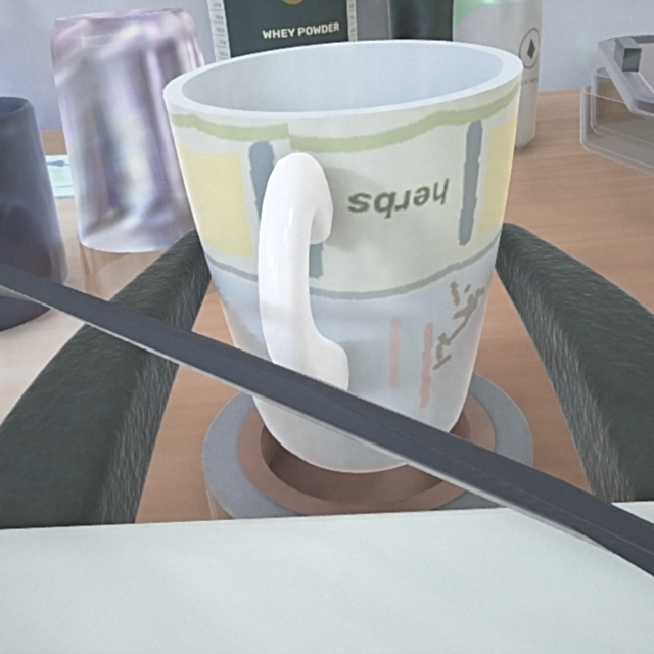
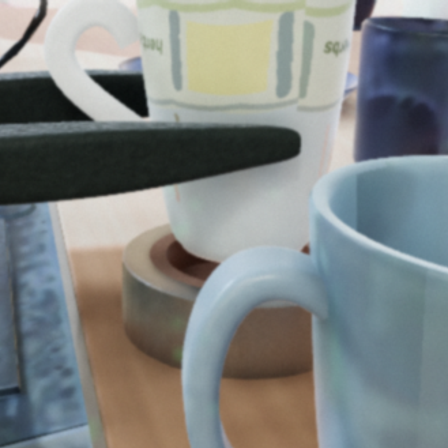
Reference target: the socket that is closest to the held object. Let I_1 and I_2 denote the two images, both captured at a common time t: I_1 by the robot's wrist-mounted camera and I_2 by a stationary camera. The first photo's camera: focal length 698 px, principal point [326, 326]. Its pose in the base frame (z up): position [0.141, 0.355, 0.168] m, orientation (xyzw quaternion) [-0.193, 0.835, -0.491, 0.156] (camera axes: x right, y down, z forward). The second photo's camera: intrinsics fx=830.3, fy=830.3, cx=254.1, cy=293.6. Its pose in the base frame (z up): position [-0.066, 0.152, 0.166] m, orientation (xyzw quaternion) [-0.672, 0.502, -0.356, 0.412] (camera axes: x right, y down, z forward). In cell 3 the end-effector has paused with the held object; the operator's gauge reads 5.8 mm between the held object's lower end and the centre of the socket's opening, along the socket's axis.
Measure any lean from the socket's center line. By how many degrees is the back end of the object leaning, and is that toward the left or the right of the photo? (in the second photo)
3°, toward the left.
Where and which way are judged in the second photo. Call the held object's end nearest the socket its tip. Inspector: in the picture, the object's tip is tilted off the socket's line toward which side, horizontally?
Right
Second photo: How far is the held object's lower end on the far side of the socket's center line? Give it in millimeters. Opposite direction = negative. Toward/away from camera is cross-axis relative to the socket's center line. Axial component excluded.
0.4
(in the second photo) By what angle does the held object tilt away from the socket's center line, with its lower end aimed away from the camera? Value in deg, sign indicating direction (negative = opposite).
0
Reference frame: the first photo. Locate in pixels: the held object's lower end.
[362, 414]
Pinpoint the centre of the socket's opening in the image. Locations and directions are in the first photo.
[364, 431]
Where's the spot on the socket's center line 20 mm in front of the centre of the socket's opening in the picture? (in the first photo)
[360, 368]
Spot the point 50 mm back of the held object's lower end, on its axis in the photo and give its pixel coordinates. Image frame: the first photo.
[351, 242]
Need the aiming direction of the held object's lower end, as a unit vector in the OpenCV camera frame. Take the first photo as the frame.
[0.08, 0.86, 0.51]
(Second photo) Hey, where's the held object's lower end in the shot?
[243, 240]
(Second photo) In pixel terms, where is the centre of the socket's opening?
[242, 255]
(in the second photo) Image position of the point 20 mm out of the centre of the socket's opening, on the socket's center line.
[246, 204]
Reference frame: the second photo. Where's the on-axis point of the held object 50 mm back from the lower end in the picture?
[244, 104]
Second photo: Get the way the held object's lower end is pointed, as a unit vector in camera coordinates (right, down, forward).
[-0.02, 0.91, 0.41]
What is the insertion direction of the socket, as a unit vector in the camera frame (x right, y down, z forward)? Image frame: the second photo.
[-0.06, 0.91, 0.41]
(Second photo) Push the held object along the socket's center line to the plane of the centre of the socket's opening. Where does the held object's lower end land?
[242, 255]
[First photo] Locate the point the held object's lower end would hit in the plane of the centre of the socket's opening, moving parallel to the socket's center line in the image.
[363, 431]
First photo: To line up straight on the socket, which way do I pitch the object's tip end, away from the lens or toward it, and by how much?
Toward the lens, 3°
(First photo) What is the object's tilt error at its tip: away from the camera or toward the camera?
The tip is off by 3° away from the camera.
